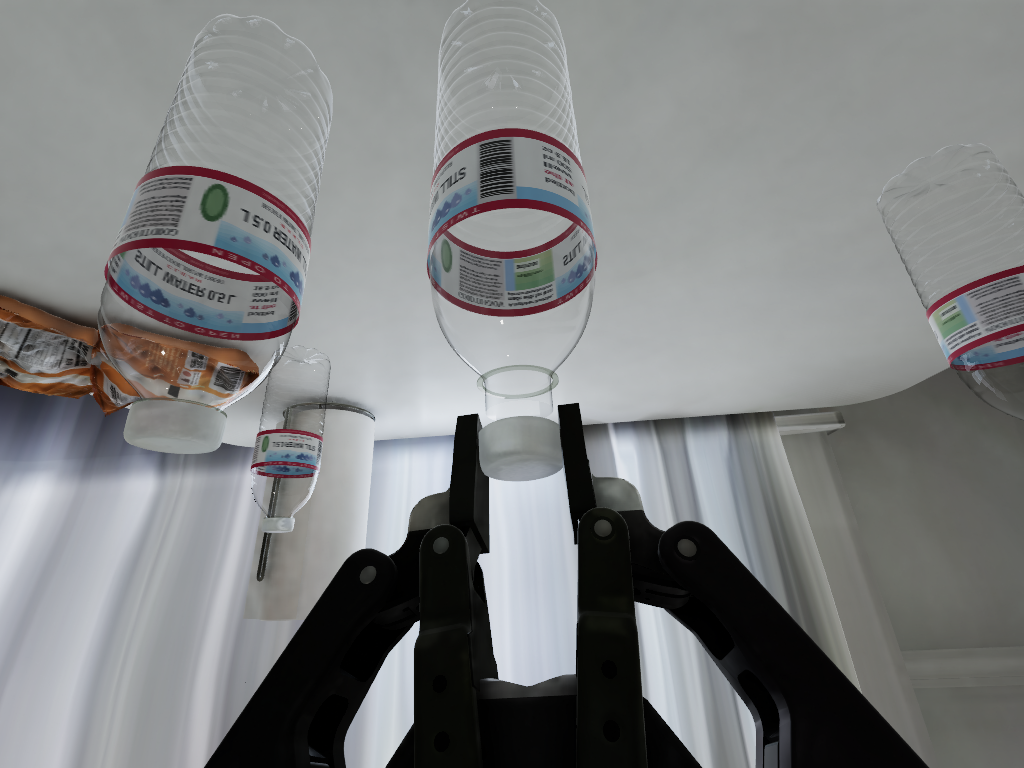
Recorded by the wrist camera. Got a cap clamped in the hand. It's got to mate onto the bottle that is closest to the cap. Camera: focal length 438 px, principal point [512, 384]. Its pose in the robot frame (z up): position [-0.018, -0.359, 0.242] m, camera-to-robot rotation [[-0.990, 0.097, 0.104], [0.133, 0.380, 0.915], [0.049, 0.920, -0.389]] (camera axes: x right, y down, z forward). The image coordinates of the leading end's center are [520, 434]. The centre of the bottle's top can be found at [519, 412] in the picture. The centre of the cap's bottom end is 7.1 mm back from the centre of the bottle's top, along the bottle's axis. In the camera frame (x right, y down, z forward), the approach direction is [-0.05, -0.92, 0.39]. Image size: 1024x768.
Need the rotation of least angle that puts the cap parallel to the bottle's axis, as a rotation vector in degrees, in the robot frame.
[-8, 1, 0]
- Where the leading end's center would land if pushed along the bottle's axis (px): [519, 414]
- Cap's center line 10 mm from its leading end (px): [522, 463]

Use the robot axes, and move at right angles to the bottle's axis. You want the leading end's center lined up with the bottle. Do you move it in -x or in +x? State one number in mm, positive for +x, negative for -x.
-0.4
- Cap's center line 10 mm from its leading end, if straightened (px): [522, 465]

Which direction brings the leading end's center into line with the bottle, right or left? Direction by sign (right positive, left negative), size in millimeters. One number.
+0.2
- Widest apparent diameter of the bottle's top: 68 px
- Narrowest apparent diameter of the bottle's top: 22 px

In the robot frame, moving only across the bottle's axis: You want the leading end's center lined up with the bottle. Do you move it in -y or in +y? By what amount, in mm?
2.2 mm -y

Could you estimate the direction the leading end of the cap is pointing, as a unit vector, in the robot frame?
[0.03, 0.14, -0.99]
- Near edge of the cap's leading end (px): [519, 415]

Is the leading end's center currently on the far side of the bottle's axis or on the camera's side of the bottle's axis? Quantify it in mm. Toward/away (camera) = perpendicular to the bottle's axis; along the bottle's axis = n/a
2.2 mm to the far side

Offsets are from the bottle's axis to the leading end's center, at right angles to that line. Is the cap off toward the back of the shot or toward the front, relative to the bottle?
Toward the back

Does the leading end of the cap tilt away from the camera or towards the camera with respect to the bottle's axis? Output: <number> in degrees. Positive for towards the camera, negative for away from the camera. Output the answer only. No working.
-8.3

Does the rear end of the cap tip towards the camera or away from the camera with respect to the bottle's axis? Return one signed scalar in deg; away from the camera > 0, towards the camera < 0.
-8.3
